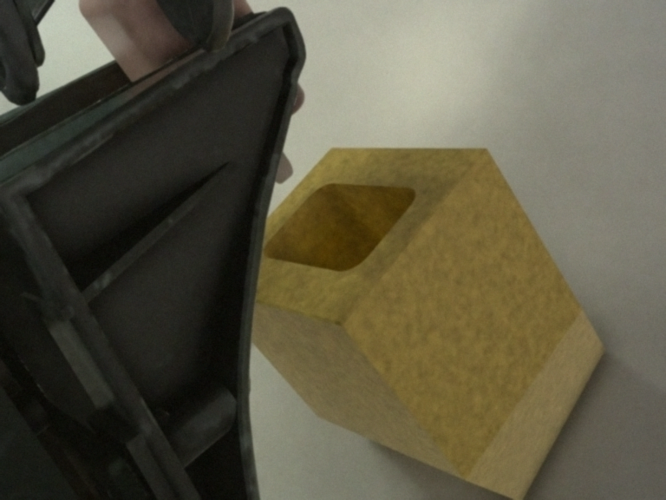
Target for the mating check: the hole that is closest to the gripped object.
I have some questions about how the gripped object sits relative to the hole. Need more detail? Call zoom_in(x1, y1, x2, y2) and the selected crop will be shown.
zoom_in(150, 0, 540, 390)
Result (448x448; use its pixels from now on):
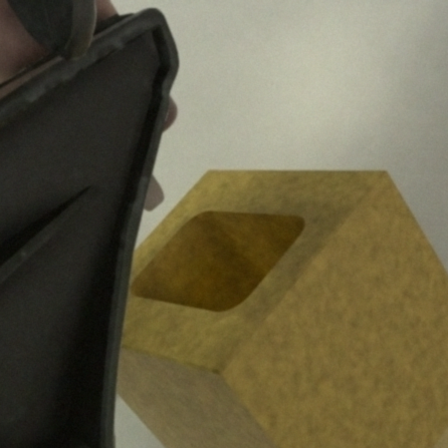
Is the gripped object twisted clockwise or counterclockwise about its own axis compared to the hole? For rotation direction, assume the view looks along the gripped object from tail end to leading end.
Clockwise
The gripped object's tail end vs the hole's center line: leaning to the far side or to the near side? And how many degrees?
Far side, 1.6°
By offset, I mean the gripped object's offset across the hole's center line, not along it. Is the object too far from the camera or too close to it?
Too far from the camera, by 3.1 mm.
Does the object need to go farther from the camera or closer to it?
Closer to the camera, by 3.1 mm.
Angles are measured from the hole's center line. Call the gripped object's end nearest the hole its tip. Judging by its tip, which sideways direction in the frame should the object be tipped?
Right
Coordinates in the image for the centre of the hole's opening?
(213, 257)
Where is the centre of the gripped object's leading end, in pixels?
(145, 201)
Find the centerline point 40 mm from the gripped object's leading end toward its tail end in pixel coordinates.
(41, 51)
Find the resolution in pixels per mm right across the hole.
4.3
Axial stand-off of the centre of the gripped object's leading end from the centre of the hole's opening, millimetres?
19.8 mm
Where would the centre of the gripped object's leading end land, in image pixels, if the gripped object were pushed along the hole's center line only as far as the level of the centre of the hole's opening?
(193, 264)
